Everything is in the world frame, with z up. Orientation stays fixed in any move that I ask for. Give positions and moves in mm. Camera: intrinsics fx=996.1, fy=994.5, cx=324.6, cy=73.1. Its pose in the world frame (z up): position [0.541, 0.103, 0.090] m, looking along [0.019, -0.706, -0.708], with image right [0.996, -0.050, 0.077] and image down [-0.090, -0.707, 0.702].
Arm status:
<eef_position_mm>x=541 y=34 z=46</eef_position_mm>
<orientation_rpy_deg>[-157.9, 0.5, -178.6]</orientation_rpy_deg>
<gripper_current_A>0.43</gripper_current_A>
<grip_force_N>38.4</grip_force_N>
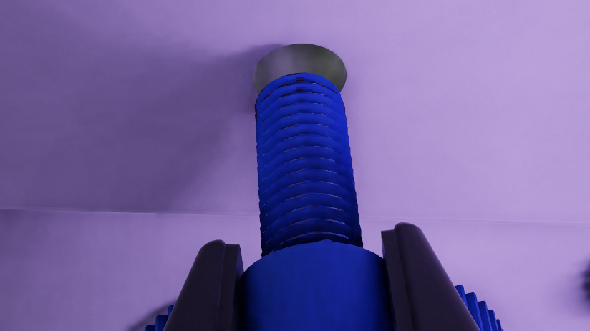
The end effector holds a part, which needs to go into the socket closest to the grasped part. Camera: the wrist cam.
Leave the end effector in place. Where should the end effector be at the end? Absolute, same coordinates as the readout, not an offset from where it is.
x=541 y=34 z=46
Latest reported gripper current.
0.43 A
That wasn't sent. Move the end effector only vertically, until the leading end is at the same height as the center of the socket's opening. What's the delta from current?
x=0 y=0 z=-5
